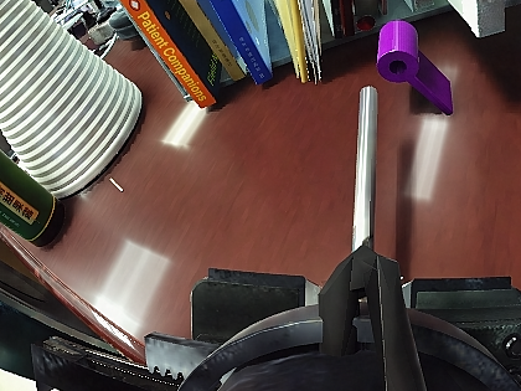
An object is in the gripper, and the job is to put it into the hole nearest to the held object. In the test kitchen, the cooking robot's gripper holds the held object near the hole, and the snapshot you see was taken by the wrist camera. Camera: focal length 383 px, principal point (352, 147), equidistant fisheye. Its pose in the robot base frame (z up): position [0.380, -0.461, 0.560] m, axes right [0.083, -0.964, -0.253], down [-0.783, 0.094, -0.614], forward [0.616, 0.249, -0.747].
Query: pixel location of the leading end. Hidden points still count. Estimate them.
(368, 89)
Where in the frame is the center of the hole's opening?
(397, 67)
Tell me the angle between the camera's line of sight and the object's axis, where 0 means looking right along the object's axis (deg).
49°
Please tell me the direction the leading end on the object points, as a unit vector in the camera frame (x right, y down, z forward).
[0.05, -0.85, 0.53]
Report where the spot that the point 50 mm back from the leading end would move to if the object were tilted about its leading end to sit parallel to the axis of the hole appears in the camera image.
(361, 159)
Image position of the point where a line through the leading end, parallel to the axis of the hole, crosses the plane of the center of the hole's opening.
(371, 64)
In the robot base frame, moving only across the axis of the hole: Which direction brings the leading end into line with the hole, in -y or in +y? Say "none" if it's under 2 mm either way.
-y
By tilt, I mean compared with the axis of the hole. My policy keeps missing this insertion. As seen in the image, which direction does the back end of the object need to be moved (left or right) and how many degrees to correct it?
Left, 3 degrees
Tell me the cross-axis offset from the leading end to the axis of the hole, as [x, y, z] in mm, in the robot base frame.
[-0.3, -15.7, -4.5]
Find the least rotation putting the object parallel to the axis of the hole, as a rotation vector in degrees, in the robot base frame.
[0, 7, -1]
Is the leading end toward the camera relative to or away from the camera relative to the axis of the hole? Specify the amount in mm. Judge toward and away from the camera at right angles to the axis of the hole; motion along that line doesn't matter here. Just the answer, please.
Toward, 0.4 mm
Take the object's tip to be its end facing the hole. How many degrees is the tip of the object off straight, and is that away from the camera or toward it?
6°, toward the camera
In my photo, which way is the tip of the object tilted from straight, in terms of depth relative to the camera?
Toward the camera
